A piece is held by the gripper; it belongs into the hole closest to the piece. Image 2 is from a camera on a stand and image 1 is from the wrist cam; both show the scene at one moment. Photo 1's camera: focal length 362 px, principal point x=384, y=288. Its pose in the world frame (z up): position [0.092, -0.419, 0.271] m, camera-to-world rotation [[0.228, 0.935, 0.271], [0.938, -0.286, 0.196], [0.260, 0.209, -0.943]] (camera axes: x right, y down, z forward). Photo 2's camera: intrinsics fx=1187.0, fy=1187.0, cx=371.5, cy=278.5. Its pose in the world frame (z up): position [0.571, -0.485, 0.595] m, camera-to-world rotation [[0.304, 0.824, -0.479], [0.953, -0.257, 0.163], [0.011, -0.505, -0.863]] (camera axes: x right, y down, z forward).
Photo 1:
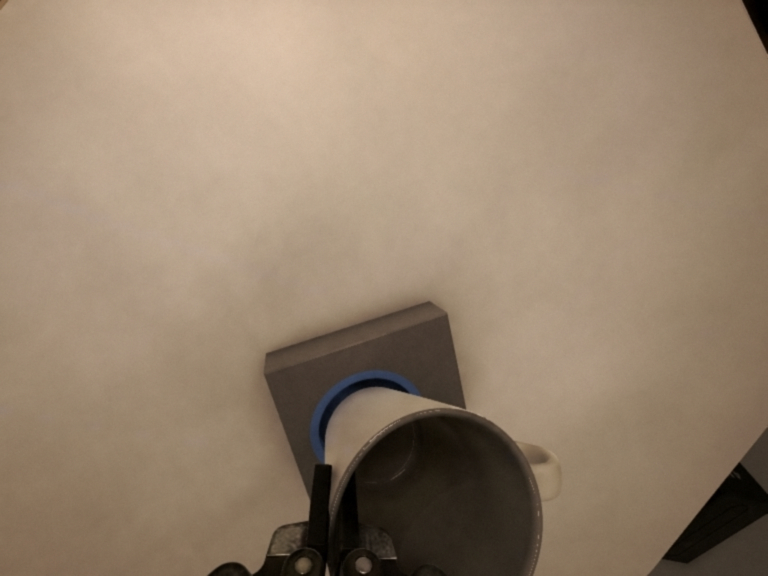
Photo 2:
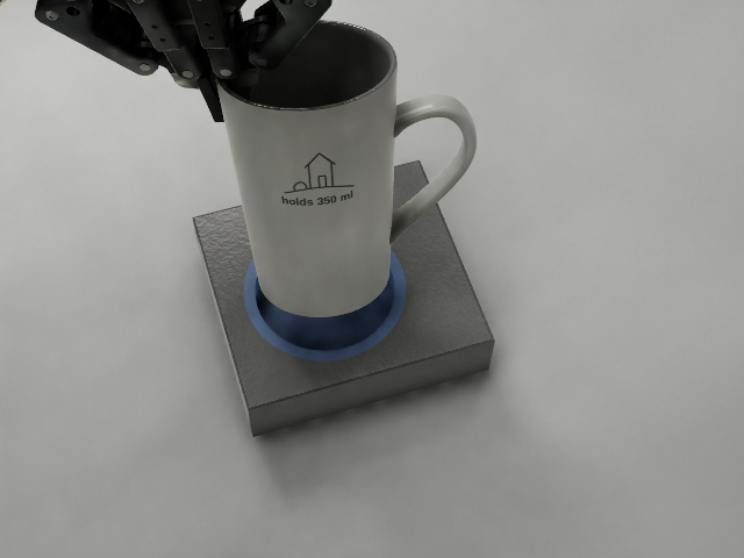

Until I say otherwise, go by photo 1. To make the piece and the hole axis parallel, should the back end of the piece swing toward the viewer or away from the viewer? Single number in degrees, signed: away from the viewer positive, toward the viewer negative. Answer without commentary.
20

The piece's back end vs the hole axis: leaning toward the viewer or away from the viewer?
Toward

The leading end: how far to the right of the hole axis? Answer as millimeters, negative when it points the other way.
0.0
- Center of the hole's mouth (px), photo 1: x=370, y=425
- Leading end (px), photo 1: x=374, y=437
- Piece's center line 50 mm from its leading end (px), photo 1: x=391, y=460
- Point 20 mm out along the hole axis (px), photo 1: x=376, y=441
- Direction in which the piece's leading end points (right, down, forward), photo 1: [-0.22, 0.14, 0.97]
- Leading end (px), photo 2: x=324, y=274
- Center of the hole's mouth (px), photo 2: x=324, y=288
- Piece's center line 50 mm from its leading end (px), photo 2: x=317, y=198
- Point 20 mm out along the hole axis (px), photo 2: x=324, y=269
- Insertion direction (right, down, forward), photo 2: [-0.01, 0.51, 0.86]
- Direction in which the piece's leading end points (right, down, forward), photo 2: [0.04, 0.77, 0.64]
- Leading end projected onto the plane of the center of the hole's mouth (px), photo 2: x=324, y=288
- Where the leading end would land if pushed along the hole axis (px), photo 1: x=370, y=425

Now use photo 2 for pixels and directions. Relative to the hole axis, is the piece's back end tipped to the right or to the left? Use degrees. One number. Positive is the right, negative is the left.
-2

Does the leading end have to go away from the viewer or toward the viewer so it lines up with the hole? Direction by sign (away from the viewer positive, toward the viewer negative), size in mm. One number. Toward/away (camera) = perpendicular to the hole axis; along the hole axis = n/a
0.0
